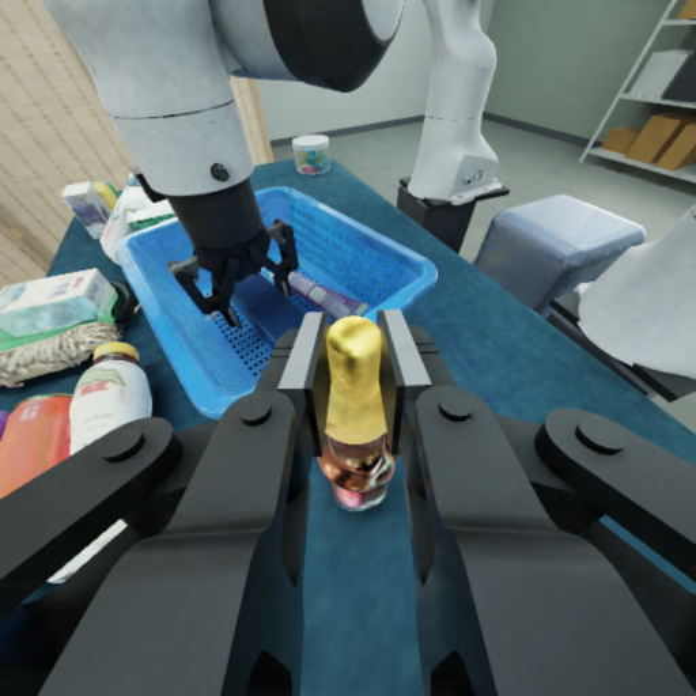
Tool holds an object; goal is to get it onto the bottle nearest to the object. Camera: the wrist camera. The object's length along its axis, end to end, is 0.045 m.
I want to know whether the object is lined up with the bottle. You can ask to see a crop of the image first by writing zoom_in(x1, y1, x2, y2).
zoom_in(230, 330, 470, 570)
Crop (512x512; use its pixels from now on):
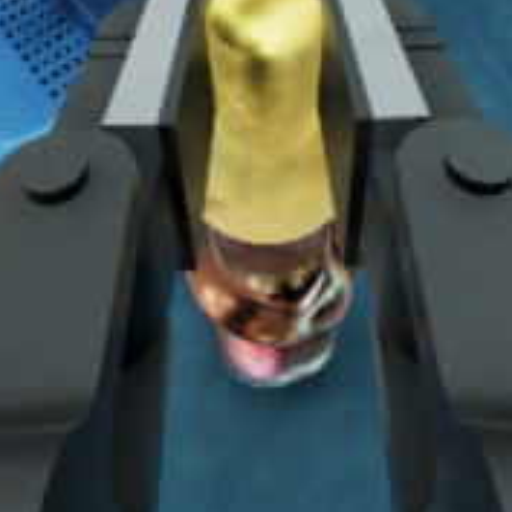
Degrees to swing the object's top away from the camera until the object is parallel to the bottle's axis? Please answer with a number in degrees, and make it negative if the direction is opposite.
0
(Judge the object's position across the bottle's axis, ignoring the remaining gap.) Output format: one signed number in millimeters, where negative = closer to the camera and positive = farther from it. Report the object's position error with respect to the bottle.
-5
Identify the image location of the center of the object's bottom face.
(266,155)
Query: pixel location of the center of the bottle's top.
(268,202)
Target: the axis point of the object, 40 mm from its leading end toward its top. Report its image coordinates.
(265,32)
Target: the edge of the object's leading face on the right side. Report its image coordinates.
(354,153)
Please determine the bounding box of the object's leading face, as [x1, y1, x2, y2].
[179, 81, 354, 246]
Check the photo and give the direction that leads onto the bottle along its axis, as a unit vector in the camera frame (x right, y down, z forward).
[0.04, 0.61, 0.79]
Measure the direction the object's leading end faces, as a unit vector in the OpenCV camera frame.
[0.03, 0.60, 0.80]
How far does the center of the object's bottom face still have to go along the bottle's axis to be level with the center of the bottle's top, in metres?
0.039 m
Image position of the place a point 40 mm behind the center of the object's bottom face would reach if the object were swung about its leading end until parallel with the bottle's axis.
(262,31)
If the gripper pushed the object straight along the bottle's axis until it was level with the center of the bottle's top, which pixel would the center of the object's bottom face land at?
(268,221)
